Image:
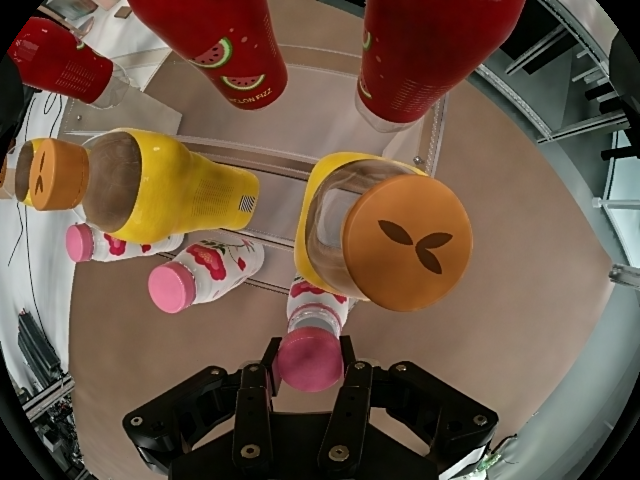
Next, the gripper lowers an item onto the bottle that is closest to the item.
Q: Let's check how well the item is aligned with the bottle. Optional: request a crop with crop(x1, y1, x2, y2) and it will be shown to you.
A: crop(250, 300, 360, 410)
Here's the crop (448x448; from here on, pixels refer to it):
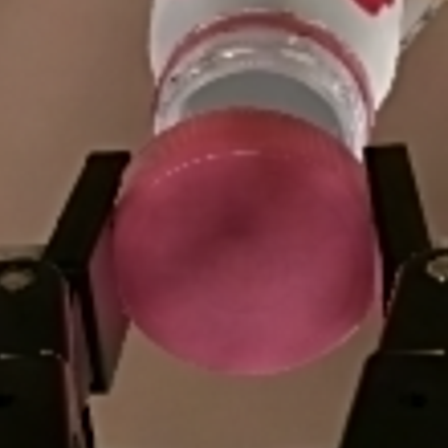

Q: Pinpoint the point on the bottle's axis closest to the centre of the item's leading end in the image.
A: (244, 229)

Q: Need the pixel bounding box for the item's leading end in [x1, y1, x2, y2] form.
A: [112, 107, 383, 341]

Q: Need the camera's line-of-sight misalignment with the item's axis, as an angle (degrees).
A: 27°

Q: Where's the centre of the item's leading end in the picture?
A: (247, 231)

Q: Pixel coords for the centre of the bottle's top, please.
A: (257, 150)

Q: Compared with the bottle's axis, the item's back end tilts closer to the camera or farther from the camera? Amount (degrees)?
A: Closer, 5°

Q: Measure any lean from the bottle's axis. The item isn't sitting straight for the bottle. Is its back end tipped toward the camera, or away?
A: Toward

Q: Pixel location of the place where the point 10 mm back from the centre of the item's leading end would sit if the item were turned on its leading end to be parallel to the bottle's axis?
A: (241, 267)

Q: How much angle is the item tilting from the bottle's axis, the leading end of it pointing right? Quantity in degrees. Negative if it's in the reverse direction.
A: -1

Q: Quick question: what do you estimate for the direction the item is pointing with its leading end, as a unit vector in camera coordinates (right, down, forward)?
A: [0.01, -0.01, 1.00]

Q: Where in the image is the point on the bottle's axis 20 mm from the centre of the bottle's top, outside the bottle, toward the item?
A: (248, 208)

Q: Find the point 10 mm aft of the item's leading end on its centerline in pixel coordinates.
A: (244, 262)

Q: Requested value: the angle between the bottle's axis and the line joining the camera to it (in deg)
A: 28°

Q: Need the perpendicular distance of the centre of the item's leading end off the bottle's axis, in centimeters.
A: 0.1 cm
